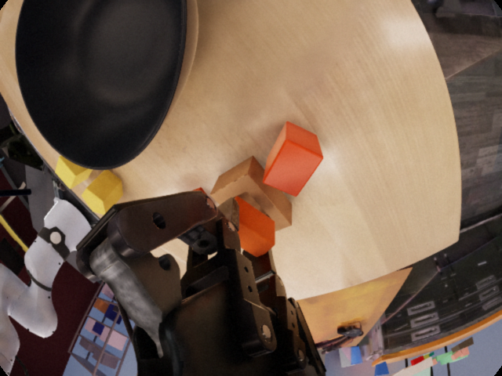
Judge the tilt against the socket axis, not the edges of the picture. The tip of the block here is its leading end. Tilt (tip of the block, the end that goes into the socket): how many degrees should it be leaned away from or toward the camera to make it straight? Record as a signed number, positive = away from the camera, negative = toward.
-12°
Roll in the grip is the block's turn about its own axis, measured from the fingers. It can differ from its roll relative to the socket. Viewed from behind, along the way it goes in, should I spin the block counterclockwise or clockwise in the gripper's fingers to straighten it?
clockwise
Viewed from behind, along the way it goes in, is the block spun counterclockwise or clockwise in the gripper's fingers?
counterclockwise
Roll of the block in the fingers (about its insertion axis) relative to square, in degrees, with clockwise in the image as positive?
-20°
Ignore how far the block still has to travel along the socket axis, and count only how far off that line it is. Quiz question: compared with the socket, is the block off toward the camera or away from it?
Toward it
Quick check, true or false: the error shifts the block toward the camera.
True
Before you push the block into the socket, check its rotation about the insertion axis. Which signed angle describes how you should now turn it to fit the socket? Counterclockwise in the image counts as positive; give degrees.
-17°
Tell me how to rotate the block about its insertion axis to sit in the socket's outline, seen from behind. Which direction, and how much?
Clockwise, 17 degrees
